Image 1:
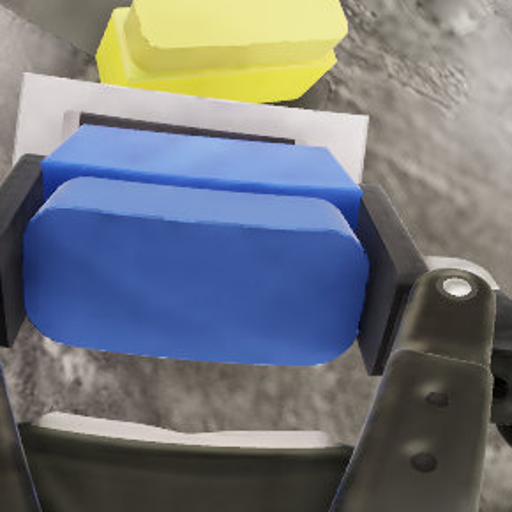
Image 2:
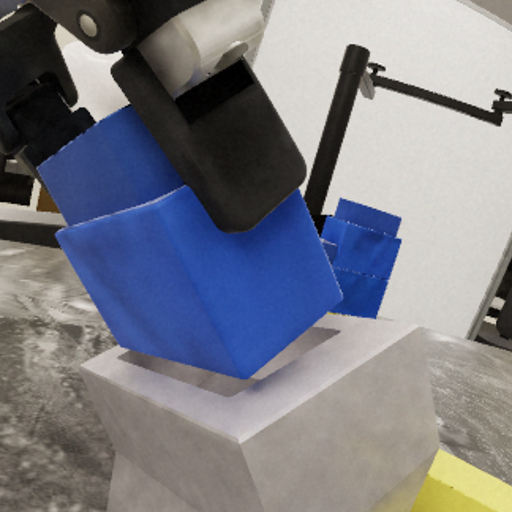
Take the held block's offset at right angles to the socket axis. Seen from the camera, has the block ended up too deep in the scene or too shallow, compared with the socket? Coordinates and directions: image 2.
Too shallow
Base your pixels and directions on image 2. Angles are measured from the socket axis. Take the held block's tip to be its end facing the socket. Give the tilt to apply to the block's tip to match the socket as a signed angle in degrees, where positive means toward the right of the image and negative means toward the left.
-7.6°
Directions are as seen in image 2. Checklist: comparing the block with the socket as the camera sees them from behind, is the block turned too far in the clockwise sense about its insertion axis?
No
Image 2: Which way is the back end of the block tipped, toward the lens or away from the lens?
Toward the lens
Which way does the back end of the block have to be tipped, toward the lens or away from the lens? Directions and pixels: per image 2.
Away from the lens
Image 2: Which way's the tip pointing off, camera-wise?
Away from the camera.
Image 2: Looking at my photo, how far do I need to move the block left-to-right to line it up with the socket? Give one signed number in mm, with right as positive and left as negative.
-3 mm
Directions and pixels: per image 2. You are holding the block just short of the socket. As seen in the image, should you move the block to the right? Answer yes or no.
No
